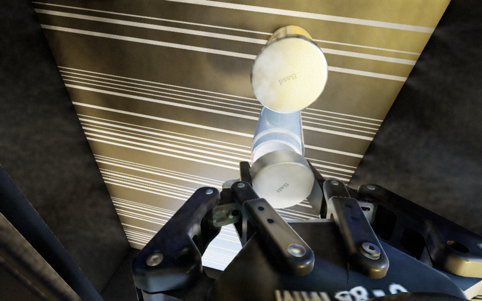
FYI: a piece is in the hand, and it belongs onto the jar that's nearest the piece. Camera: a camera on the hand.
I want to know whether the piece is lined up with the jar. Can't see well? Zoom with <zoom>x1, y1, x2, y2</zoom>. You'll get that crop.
<zoom>240, 110, 350, 220</zoom>
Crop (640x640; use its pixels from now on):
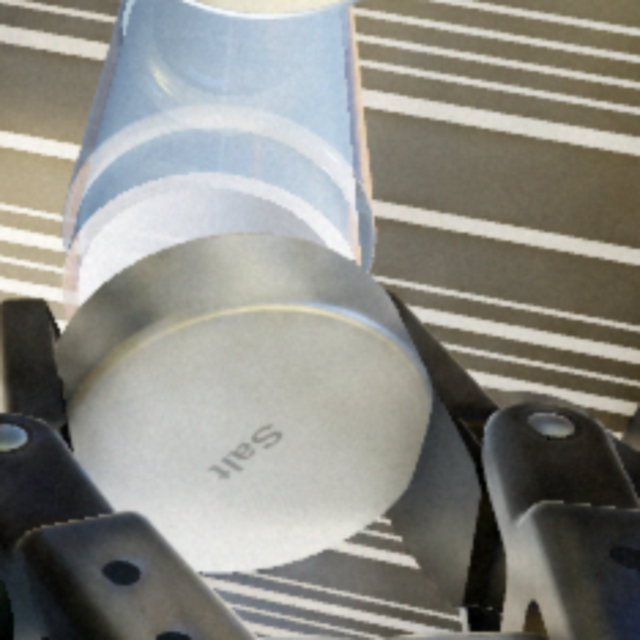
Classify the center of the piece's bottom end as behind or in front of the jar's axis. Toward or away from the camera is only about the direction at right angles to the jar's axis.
behind
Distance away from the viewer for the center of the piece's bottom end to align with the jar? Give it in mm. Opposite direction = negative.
-2.9
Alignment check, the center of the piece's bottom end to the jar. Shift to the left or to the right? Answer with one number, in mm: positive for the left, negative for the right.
2.6
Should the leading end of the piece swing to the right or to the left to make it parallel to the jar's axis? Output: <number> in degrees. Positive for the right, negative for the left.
13
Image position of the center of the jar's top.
x=213, y=250
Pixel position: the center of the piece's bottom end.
x=224, y=375
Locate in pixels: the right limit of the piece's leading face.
x=401, y=365
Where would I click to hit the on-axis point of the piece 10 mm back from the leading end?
x=240, y=432
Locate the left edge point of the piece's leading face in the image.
x=47, y=386
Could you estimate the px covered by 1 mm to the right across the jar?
7.3
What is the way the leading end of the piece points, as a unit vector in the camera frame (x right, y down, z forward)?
[-0.04, -0.57, 0.82]
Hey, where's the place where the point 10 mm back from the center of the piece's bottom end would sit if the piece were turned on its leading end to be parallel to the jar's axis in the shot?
x=220, y=431
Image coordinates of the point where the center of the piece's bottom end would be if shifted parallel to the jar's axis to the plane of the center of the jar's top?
x=231, y=269
